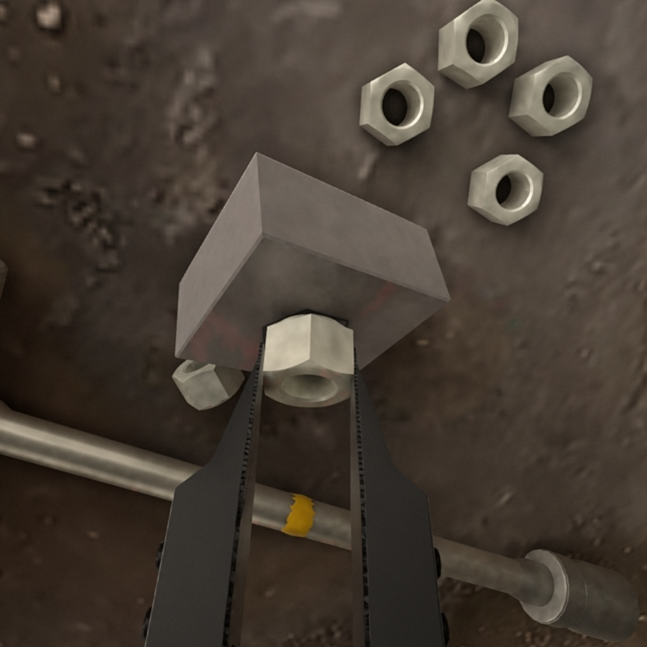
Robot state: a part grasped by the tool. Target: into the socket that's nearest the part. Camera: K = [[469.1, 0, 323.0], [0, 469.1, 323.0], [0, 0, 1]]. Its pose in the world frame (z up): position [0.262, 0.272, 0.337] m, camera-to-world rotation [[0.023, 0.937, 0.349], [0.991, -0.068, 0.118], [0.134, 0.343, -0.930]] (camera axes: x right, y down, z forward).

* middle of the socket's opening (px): [305, 337]
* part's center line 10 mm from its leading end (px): [308, 373]
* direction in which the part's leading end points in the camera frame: [0.01, -0.82, 0.58]
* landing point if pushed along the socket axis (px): [307, 318]
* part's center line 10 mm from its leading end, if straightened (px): [314, 373]

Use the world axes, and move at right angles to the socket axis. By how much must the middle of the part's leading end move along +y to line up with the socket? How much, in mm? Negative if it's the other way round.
0

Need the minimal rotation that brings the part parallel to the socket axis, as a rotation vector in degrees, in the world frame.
[-6, 1, 4]

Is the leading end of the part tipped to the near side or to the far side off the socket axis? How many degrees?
far side, 1.7°

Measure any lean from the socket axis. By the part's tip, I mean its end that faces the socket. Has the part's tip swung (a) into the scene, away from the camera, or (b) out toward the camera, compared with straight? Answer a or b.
a

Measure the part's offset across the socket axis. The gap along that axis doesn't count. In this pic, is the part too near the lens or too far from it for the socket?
Too near

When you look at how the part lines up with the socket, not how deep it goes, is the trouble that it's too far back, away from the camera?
No

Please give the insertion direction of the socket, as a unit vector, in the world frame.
[-0.58, 0.00, -0.81]

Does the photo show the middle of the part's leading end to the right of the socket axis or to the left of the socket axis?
right

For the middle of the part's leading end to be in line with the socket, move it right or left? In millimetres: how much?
left, 1 mm

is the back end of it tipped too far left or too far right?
left

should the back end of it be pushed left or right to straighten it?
right
